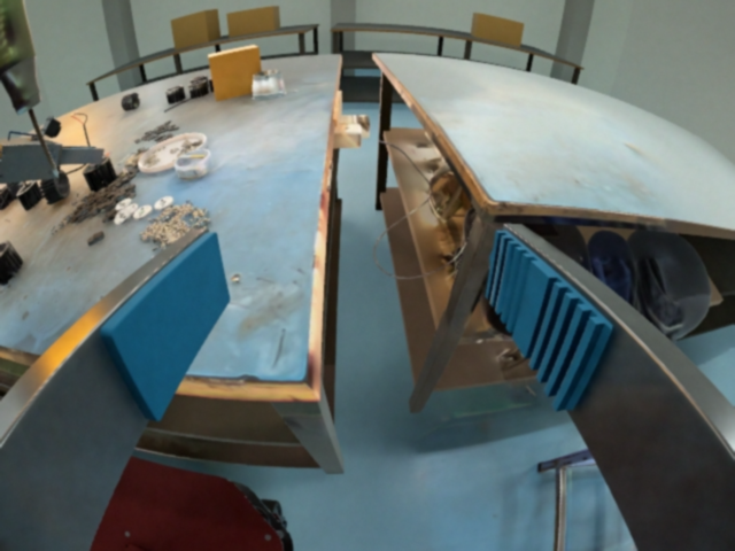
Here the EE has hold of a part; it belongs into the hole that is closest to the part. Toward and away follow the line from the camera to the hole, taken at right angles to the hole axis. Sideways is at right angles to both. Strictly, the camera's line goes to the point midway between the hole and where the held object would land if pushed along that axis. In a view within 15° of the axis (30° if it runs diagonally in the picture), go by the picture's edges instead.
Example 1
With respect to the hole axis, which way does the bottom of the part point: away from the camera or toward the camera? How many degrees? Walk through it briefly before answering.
If it were straight, the part would be seen about 75° from end-on
It's seen about 70° from end-on
Its top leans 75 - 70 = 5° toward the camera, so its bottom points away from the camera
Answer: 5° away
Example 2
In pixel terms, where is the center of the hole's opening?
(95, 164)
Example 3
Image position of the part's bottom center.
(96, 161)
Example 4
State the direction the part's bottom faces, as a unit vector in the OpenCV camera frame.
[-0.04, 0.58, 0.81]
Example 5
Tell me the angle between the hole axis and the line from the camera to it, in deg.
75
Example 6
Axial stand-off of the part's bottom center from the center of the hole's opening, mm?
2.5 mm
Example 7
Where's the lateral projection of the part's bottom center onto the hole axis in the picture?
(95, 163)
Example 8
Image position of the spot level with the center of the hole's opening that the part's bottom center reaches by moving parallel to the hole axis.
(97, 162)
